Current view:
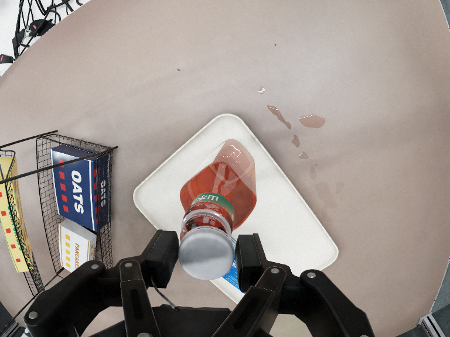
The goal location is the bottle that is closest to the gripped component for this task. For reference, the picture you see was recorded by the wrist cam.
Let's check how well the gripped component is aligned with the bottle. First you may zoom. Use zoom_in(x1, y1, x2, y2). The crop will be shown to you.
zoom_in(160, 190, 260, 290)
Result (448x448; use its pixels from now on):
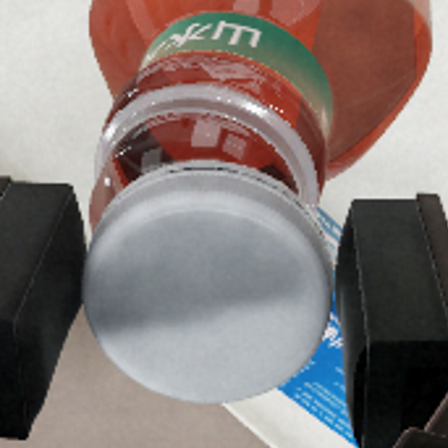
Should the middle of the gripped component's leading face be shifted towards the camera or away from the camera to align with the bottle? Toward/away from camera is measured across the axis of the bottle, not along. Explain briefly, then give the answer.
Leading end at (210,272), bottle at (189,230)
Gap along the axis ≈ 6.7 mm
Pushed straight on, it lands at (217,249)
Its miss has a component of 9.7 px away from the camera
Scale that way ≈ 4.7 px/mm
Offset = 9.7 / 4.7 = 2.1 mm
Answer: towards
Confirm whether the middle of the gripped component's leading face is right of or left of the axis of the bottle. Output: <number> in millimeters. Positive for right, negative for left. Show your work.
Leading end at (210,272), bottle at (189,230)
Gap along the axis ≈ 6.7 mm
Pushed straight on, it lands at (217,249)
Its miss has a component of 32.5 px right
Scale that way ≈ 5.95 px/mm
Offset = 32.5 / 5.95 = 5.5 mm
Answer: 5.5
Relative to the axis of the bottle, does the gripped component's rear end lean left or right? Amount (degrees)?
right, 3°
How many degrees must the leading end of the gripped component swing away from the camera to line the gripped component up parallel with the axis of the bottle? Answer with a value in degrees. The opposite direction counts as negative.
-11
